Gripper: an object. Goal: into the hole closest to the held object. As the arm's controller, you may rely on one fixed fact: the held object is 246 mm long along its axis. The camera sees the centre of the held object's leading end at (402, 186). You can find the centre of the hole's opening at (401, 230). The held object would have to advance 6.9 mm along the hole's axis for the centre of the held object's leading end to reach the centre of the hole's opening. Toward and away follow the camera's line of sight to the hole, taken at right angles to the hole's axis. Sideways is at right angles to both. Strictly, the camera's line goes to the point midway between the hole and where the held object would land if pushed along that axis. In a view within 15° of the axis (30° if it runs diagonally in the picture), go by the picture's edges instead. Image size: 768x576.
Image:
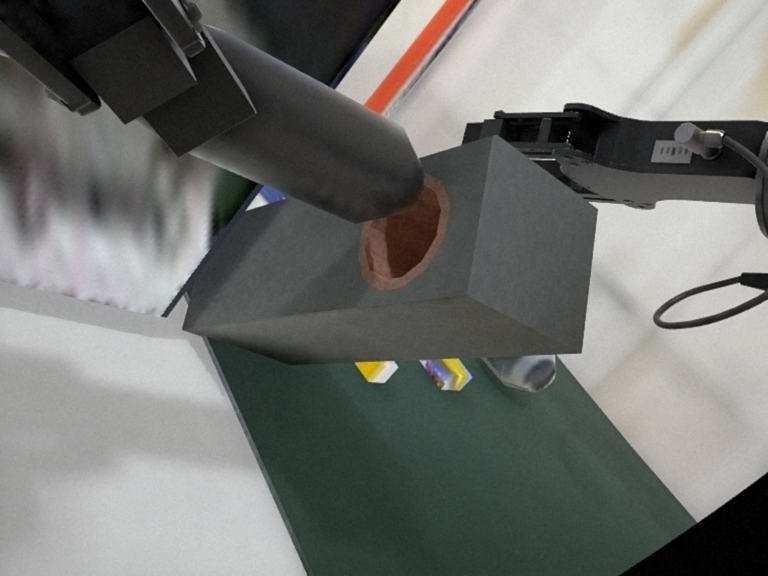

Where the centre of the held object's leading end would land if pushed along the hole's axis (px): (422, 198)

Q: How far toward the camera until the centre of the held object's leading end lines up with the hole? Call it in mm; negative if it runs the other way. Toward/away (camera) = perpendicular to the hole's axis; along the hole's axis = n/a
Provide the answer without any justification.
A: -0.9

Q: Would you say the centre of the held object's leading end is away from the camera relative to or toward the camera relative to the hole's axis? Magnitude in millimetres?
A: Toward, 0.9 mm
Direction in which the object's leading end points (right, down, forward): [0.70, 0.24, 0.67]
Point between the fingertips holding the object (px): (180, 74)

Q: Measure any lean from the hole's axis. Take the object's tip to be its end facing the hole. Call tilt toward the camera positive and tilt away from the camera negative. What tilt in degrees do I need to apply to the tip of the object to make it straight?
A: +4.9°

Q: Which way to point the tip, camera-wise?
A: Toward the camera.
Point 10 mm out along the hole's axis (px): (370, 214)

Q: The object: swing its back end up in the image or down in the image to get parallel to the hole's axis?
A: Up

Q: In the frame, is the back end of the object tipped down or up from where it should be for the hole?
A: down
